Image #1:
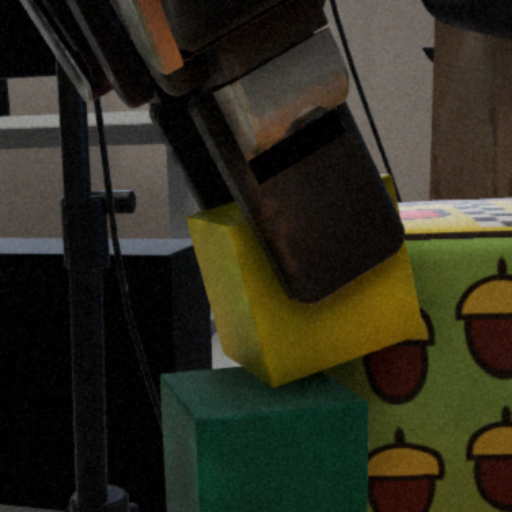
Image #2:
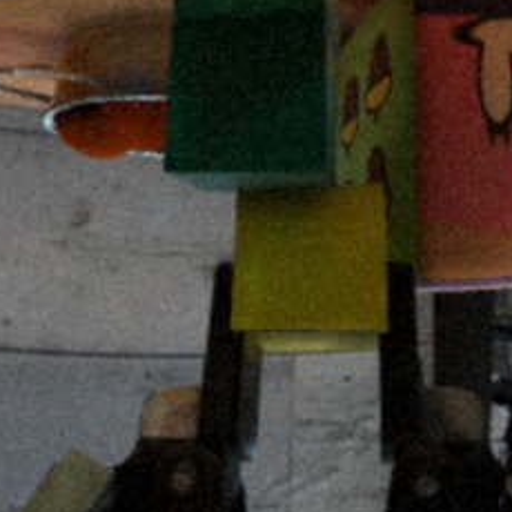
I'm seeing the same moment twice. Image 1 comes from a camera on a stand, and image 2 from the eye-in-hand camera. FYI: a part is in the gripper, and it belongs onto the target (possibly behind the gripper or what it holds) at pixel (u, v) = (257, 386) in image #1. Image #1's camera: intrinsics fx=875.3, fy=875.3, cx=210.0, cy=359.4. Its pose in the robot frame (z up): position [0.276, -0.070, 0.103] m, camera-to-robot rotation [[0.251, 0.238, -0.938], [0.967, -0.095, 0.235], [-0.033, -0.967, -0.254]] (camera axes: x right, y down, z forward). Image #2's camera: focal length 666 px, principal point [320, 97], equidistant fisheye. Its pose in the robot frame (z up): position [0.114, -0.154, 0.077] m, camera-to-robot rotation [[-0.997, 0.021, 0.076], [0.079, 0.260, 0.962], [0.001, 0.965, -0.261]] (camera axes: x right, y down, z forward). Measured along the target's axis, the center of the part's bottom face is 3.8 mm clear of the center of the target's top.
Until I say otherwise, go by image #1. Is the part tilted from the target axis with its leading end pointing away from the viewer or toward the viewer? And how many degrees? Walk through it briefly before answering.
If it were straight, the part would be seen about 76° from end-on
It's seen about 73° from end-on
Its tail end leans 76 - 73 = 3° toward the viewer, so its leading end points away from the viewer
Answer: away, 3°
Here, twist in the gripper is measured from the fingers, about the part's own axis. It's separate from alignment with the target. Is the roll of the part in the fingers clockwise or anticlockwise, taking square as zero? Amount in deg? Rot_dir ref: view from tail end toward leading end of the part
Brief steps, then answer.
Across its leading end, its midline runs from [245, 369] to [387, 319]
Square in the fingers, that would run from [244, 369] to [388, 319]
So it's rolled about 2° anticlockwise
Answer: anticlockwise, 2°
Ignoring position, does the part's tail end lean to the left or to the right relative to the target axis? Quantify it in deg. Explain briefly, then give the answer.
Leading end at [317, 343]
10 mm back along its center line: [305, 293]
If it were straight, that would be at [317, 291]
The difference has a component of 12.2 px to the left
At about 5.44 px/mm, that's 12.2 / 5.44 = 2.2 mm
Its tail end leans asin(2.2 / 10) = 13° that way, so its leading end points to the right
Answer: left, 13°
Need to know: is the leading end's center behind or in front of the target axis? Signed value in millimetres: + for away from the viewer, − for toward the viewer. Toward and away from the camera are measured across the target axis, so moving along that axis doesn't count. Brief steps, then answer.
Image #1: leading end at [317, 343], target at [257, 386]
Image #2: leading end at [317, 210], target at [257, 183]
Let g be the gap along the axis, d the offset away from image #1's camera, and s the offset to the right in image #1
s ≈ 11.0 mm
In image #1 it looks 7.8 mm out along the axis: 0.96 g + 0.28 d - 0.01 s = 7.8
In image #2 it looks 13.0 mm across the axis (right is positive): 0.99 d - 0.16 s = 13.0
Solving: g = 3.9 mm, d = 14.9 mm
Answer: 14.9
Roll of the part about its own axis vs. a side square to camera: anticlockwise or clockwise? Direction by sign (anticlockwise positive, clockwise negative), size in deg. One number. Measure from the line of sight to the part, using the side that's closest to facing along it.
19
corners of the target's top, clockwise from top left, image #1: [158, 373], [306, 358], [371, 401], [195, 421]
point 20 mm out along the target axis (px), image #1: [254, 272]
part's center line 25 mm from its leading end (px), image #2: [316, 325]
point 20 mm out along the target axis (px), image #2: [256, 286]
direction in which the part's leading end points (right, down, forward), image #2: [0.00, -0.88, 0.48]
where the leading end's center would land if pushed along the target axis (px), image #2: [317, 192]
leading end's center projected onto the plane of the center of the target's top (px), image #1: [317, 363]
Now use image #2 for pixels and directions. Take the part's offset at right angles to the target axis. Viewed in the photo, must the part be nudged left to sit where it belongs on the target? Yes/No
Yes
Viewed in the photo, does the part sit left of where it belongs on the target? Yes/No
No
